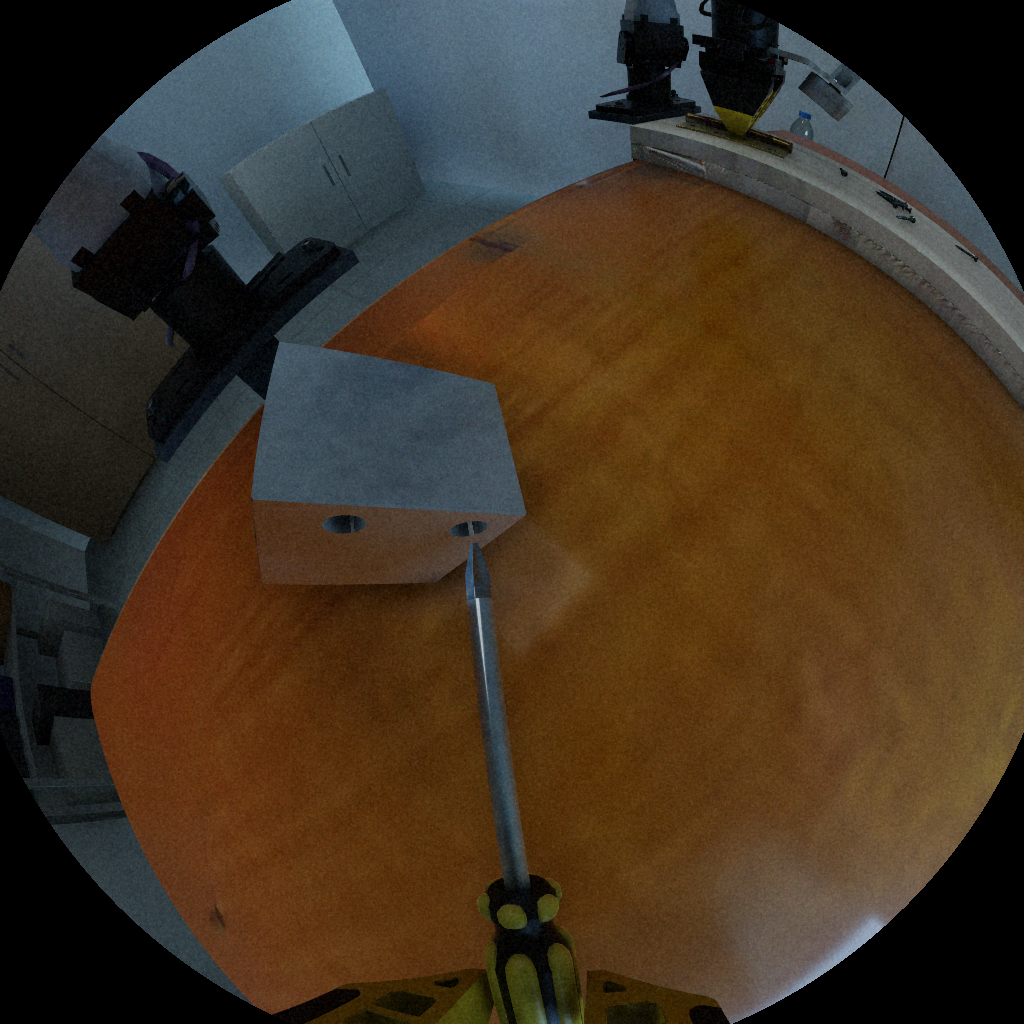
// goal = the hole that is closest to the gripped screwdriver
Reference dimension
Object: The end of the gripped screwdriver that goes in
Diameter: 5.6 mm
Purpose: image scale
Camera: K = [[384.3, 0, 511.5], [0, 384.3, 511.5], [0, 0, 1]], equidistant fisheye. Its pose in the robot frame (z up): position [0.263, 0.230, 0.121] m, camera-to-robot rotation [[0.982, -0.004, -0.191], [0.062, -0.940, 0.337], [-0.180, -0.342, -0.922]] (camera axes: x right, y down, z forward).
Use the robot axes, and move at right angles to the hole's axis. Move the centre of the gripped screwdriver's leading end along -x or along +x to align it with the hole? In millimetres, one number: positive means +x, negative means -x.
-2
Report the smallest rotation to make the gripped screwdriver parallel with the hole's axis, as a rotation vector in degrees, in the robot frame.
[1, 0, 5]
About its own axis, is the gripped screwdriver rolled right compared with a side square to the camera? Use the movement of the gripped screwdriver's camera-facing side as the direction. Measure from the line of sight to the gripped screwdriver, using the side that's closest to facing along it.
yes
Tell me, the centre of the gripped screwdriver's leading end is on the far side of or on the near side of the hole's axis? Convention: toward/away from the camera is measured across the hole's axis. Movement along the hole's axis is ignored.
near side
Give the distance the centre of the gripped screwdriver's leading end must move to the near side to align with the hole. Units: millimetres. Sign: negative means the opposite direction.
-5
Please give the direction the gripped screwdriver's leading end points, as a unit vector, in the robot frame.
[-0.19, 0.98, -0.02]
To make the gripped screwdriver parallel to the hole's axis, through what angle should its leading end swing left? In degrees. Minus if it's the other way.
5
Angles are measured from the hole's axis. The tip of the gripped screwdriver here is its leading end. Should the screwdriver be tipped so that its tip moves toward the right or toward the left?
Its tip should move toward the left.
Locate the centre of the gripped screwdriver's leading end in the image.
(474, 543)
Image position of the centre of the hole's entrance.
(468, 529)
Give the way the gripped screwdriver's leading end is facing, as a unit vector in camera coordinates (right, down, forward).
[-0.12, -0.92, 0.38]
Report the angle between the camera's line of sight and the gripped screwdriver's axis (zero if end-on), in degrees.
71
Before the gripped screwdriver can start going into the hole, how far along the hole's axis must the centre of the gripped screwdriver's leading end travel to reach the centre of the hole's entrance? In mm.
6 mm
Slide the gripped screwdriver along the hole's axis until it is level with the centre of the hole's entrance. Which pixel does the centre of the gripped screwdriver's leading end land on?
(469, 520)
